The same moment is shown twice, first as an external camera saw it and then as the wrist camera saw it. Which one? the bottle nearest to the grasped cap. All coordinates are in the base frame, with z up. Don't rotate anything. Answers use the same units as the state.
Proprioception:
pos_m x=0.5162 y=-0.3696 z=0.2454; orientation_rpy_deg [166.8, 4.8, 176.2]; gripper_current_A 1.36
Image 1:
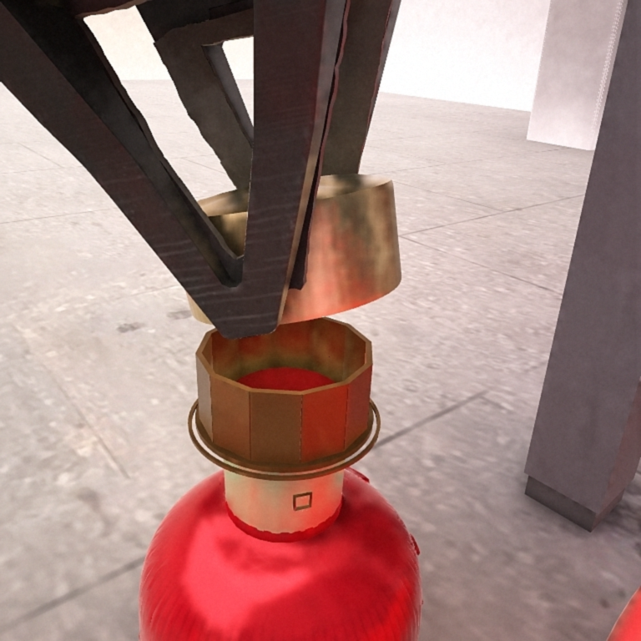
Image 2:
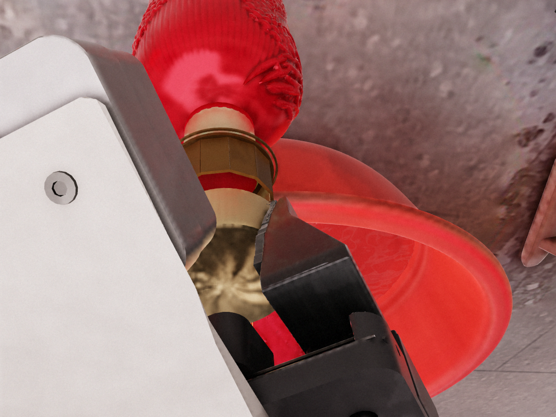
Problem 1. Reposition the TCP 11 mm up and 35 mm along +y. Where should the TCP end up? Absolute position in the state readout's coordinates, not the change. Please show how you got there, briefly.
Now at x=0.5162 y=-0.3696 z=0.2454
Move by x=0.0000 y=0.0350 z=0.0110
x: 0.5162 + 0.0000 = 0.5162
y: -0.3696 + 0.0350 = -0.3346
z: 0.2454 + 0.0110 = 0.2564
So: x=0.5162 y=-0.3346 z=0.2564
